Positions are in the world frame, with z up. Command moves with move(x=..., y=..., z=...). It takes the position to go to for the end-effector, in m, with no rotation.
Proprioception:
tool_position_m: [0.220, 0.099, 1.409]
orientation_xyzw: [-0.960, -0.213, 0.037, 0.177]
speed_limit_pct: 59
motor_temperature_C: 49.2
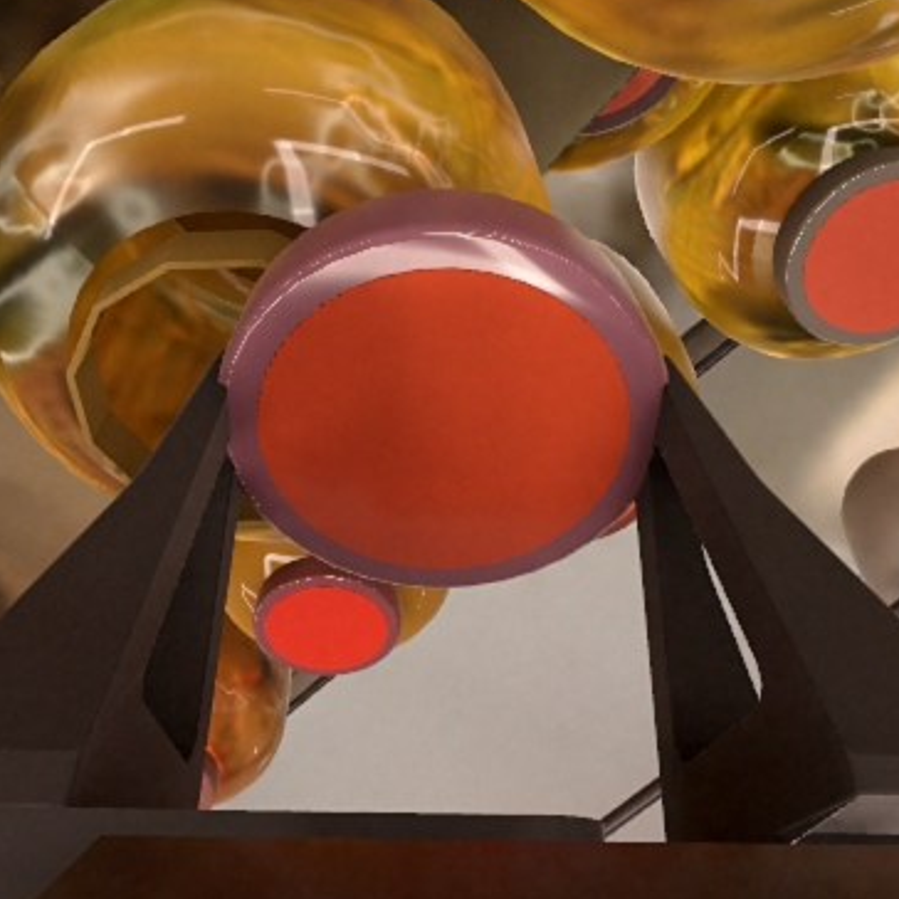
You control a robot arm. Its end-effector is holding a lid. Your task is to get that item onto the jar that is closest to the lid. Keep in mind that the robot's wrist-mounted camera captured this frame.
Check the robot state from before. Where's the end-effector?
[0.220, 0.099, 1.409]
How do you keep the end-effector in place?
move(x=0.220, y=0.099, z=1.409)
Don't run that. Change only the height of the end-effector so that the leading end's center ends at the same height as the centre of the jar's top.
move(x=0.220, y=0.099, z=1.401)
